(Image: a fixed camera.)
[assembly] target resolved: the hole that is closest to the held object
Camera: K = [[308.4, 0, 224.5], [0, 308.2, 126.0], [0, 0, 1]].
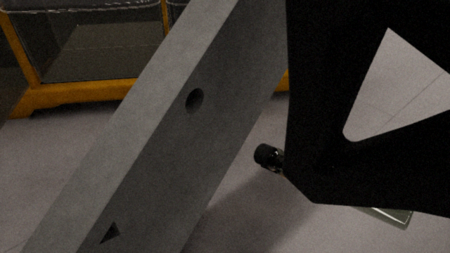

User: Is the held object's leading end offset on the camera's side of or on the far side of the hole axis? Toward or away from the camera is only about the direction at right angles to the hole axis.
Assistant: Far side
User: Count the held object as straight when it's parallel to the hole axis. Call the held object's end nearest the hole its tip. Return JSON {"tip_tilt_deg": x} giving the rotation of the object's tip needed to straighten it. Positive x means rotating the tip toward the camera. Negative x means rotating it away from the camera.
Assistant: {"tip_tilt_deg": 9}
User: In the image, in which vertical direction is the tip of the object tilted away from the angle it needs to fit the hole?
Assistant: Down
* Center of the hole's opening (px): [194, 101]
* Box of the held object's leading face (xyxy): [252, 142, 265, 162]
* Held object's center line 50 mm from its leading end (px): [409, 214]
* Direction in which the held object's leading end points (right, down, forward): [-0.75, -0.29, 0.59]
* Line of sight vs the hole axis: 55 degrees
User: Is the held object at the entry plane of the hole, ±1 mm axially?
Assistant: No
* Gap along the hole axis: 32 mm
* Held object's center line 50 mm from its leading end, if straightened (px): [404, 225]
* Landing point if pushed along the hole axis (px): [194, 119]
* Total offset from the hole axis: 9 mm
